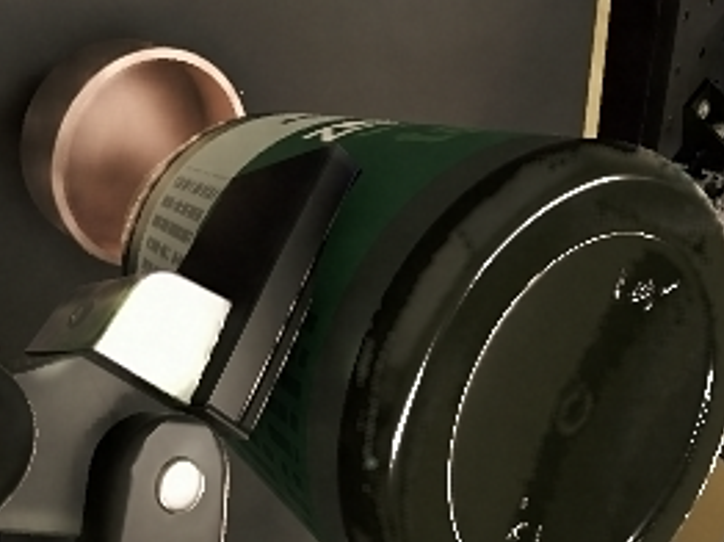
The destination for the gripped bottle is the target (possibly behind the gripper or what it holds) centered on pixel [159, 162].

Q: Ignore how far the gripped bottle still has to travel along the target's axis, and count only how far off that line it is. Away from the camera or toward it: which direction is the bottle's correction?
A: Toward the camera.
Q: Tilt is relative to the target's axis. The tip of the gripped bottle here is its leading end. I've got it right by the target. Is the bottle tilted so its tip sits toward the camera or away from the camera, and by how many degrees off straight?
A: Tip away from the camera, 16°
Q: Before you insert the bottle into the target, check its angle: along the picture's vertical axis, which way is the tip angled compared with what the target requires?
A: Down
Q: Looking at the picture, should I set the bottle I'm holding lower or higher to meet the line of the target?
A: higher
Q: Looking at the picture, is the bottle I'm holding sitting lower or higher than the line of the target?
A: lower
